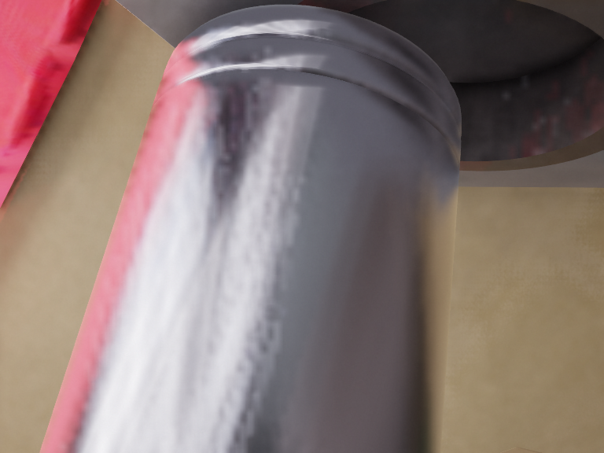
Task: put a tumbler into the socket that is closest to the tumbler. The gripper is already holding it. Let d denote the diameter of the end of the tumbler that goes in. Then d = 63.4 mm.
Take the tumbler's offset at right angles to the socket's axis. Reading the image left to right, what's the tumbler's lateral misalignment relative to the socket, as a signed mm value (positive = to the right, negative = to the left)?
-28.4 mm
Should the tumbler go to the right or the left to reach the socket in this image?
The right
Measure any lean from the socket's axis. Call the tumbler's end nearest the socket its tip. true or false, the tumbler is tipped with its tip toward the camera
false
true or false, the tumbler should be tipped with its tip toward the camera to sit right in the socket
true
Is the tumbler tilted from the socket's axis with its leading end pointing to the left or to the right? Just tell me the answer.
left
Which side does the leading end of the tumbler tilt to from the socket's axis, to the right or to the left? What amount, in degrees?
left, 2°
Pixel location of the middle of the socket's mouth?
[446, 100]
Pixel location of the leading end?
[312, 108]
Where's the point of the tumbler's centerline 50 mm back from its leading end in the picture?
[269, 335]
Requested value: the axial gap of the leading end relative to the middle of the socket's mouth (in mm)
7.4 mm
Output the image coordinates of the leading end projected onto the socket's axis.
[441, 131]
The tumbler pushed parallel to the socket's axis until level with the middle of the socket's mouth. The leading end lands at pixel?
[319, 78]
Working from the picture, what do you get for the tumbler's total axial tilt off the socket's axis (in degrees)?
8°
